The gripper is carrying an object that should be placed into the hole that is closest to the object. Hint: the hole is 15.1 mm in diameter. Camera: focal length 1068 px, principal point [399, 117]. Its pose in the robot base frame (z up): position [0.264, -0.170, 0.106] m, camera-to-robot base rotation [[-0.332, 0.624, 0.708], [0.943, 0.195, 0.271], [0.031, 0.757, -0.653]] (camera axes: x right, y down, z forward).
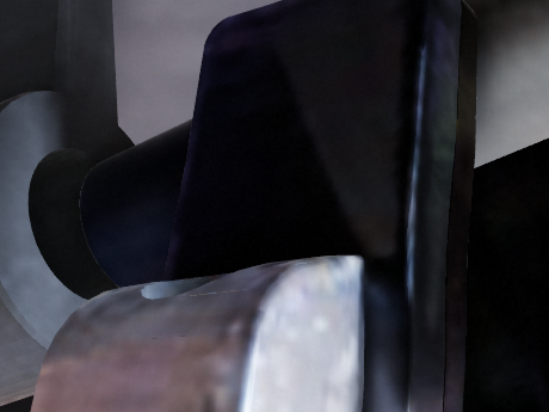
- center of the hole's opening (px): [87, 223]
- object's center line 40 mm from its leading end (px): [502, 65]
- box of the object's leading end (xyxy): [76, 162, 175, 300]
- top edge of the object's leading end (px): [99, 162]
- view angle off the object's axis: 55.4°
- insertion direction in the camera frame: [-0.87, 0.34, 0.35]
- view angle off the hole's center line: 52.4°
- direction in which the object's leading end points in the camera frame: [-0.87, 0.38, 0.33]
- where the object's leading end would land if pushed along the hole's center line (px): [113, 235]
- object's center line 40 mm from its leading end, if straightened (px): [507, 85]
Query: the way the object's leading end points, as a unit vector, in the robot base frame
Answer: [0.76, -0.65, 0.05]
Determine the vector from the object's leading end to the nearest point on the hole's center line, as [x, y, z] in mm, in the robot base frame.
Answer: [-2.3, -2.6, 0.7]
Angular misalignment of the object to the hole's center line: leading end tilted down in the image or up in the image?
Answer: down
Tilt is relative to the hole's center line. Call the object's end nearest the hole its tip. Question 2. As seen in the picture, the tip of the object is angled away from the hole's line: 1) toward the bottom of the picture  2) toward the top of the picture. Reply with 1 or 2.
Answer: 1
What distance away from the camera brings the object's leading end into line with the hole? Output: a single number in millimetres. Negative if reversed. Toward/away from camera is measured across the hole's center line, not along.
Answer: -3.0
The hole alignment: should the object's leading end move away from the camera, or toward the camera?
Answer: toward
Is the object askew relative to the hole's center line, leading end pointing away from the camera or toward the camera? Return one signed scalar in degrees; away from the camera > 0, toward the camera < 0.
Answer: -1.3
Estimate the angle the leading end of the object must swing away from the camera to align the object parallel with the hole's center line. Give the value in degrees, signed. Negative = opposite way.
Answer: 1.3
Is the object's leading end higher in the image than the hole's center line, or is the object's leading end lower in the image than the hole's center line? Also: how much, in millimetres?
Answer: lower, 1.9 mm
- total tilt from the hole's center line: 2.7°
